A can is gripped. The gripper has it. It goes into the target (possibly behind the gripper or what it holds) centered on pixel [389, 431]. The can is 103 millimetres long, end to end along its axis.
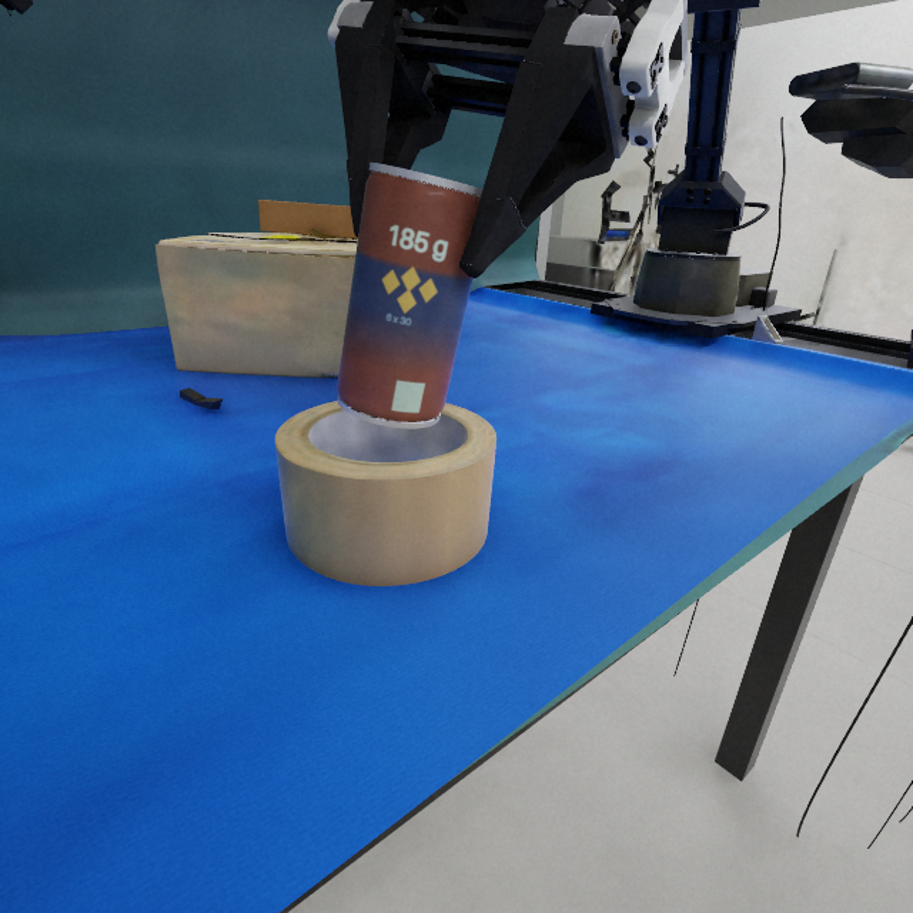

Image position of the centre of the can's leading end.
(389, 407)

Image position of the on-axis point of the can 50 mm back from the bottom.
(408, 305)

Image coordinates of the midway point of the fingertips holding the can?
(413, 246)

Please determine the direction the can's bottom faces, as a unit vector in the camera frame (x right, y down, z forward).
[-0.22, 0.89, 0.39]

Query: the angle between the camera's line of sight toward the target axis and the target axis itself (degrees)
68°

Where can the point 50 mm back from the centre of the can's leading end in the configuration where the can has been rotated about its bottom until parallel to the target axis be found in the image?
(388, 302)

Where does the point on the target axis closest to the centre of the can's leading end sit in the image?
(389, 408)

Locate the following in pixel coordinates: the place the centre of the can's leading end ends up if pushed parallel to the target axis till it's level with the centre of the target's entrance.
(389, 430)

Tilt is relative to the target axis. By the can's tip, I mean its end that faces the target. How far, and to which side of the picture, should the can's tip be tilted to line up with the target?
10° to the right

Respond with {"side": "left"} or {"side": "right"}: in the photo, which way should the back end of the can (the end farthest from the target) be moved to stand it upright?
{"side": "left"}

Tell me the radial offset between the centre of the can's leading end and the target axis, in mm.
1.2 mm
